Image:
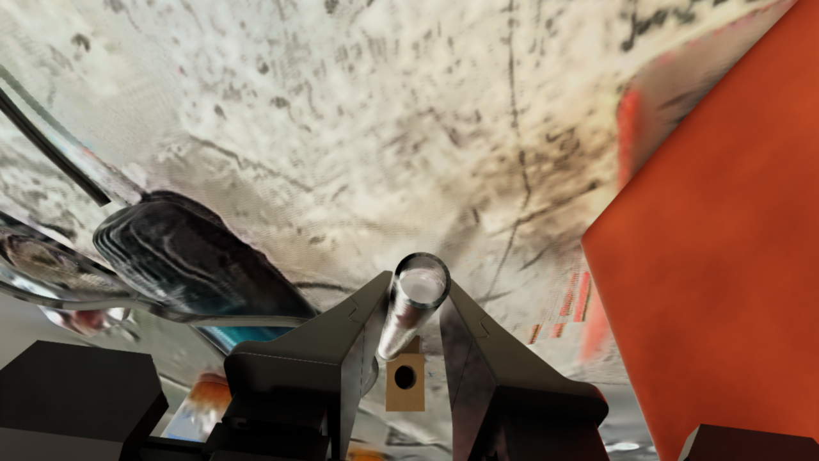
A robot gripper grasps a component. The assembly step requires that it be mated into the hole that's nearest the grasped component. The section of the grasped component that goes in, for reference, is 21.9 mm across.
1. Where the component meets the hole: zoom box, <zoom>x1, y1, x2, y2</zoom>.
<zoom>330, 310, 440, 420</zoom>
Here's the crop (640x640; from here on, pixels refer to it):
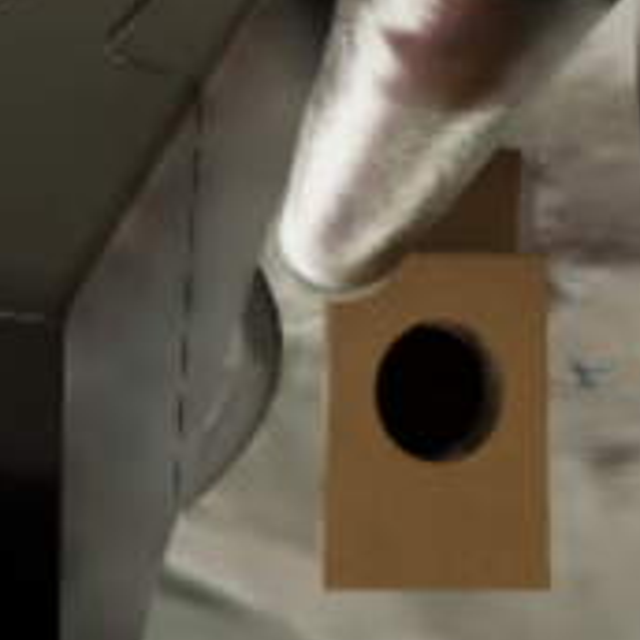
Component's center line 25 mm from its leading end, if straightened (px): [346, 223]
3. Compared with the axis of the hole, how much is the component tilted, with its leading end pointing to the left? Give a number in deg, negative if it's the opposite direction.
1
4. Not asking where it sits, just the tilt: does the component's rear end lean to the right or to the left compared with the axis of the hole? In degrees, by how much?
1° right
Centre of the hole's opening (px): [440, 390]
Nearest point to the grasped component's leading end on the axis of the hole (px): [446, 390]
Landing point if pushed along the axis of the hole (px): [339, 239]
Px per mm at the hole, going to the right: 5.7
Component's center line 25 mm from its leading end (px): [350, 217]
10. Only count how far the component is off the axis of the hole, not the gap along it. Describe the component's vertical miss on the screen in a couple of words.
Too far up
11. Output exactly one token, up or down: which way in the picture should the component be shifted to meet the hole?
down
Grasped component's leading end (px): [342, 234]
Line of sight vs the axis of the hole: 4°
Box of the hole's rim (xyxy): [375, 320, 504, 462]
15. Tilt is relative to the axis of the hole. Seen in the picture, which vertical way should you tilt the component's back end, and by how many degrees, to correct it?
Down, 2°
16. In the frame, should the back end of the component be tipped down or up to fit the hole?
down
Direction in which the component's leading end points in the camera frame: [-0.10, 0.41, 0.90]
